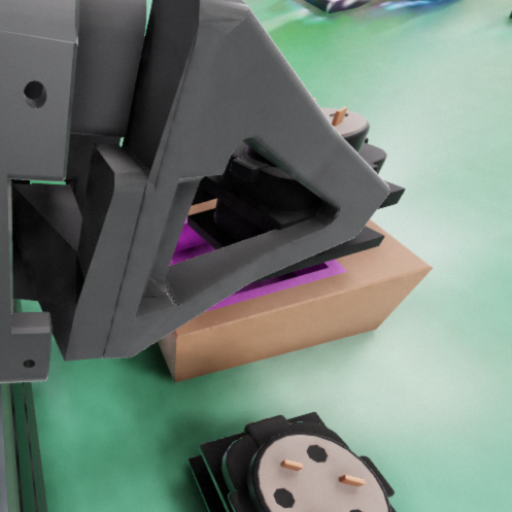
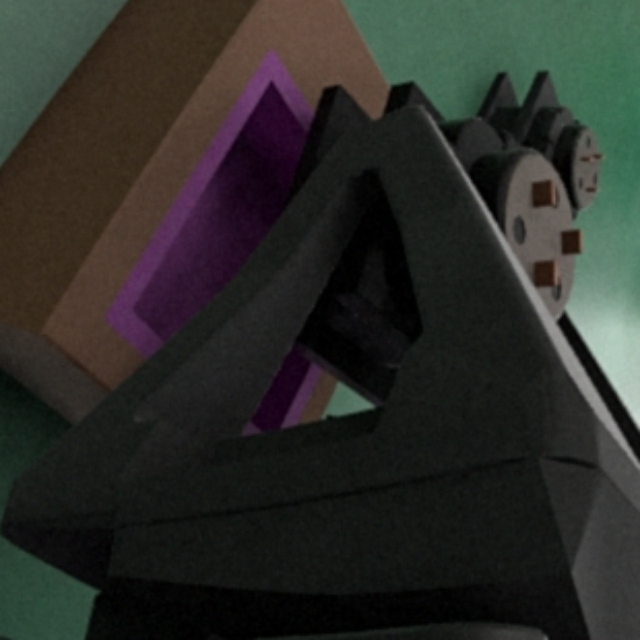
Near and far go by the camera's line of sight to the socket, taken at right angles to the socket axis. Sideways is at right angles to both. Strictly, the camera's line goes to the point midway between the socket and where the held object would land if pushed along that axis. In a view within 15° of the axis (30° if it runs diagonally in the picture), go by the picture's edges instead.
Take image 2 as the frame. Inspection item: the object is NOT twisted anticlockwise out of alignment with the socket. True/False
False
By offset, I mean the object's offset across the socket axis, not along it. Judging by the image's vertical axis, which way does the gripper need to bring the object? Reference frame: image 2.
Down
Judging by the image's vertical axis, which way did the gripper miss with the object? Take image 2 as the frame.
Up
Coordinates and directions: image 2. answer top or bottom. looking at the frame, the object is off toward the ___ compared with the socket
top
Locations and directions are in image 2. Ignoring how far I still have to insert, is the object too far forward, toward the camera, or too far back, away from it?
It's too far back.
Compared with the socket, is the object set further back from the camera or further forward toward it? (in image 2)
Further back
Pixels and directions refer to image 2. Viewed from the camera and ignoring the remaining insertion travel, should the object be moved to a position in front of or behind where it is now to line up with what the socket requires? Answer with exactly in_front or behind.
in_front
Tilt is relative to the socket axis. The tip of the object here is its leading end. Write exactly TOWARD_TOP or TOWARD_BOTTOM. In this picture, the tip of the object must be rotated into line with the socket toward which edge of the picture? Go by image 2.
TOWARD_TOP
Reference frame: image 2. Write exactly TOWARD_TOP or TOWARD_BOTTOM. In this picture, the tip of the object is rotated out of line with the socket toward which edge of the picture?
TOWARD_BOTTOM
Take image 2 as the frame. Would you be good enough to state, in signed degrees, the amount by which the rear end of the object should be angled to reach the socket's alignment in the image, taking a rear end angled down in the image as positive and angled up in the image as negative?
+9°
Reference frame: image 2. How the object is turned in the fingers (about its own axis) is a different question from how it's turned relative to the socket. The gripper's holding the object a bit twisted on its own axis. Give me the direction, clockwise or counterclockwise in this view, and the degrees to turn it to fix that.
Clockwise, 6°
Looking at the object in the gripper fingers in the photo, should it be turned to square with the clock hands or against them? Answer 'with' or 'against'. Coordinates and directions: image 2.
with
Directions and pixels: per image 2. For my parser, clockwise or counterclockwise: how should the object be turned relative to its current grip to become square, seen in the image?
clockwise
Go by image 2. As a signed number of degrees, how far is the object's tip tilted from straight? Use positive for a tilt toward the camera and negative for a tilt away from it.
-3°
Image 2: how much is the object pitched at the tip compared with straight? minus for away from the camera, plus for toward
-3°
